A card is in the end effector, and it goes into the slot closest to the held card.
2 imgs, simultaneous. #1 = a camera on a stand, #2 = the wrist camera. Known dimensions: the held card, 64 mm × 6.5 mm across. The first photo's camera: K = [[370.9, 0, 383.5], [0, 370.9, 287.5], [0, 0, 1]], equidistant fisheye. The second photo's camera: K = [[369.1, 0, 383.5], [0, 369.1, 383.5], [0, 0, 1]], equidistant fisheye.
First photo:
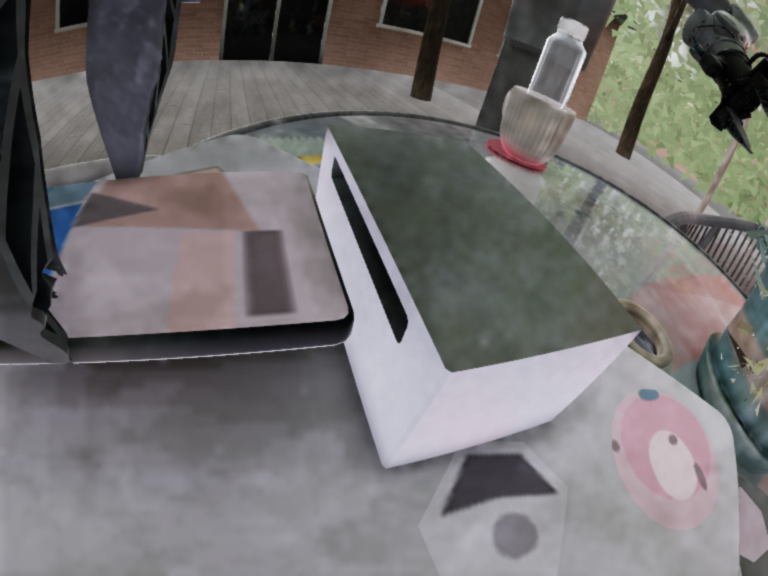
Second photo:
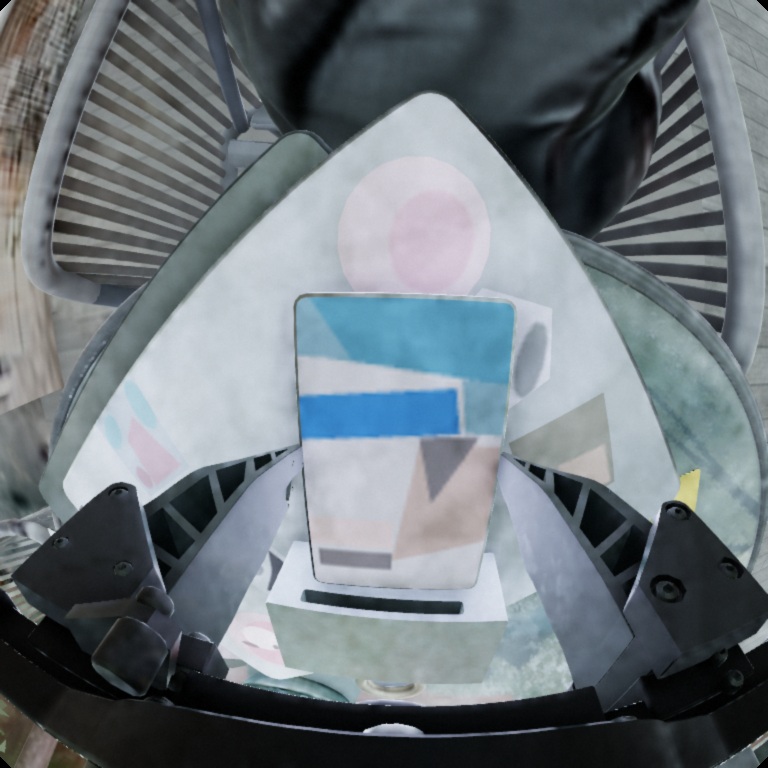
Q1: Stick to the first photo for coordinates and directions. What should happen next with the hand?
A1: Move the card 2.3 mm up in the image and 7.3 mm towards the camera. Then push it straight in.
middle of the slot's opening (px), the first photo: x=358, y=226
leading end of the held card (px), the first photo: x=324, y=236
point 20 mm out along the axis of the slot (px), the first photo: x=272, y=226
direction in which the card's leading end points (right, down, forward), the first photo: [0.93, -0.06, 0.36]
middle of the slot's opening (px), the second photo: x=381, y=604
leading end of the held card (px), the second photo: x=394, y=584
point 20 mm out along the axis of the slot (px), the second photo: x=382, y=570
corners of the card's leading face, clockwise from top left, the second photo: x=318, y=572, x=471, y=579, x=473, y=590, x=315, y=583
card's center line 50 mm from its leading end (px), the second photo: x=399, y=477
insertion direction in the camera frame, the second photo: [-0.02, 0.96, 0.28]
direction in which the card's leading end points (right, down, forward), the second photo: [-0.02, 0.96, 0.27]
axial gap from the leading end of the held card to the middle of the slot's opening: 6.4 mm
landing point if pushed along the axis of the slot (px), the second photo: x=394, y=594
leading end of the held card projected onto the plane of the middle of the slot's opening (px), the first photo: x=349, y=236

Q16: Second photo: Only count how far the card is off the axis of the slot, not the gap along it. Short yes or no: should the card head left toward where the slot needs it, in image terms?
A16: Yes
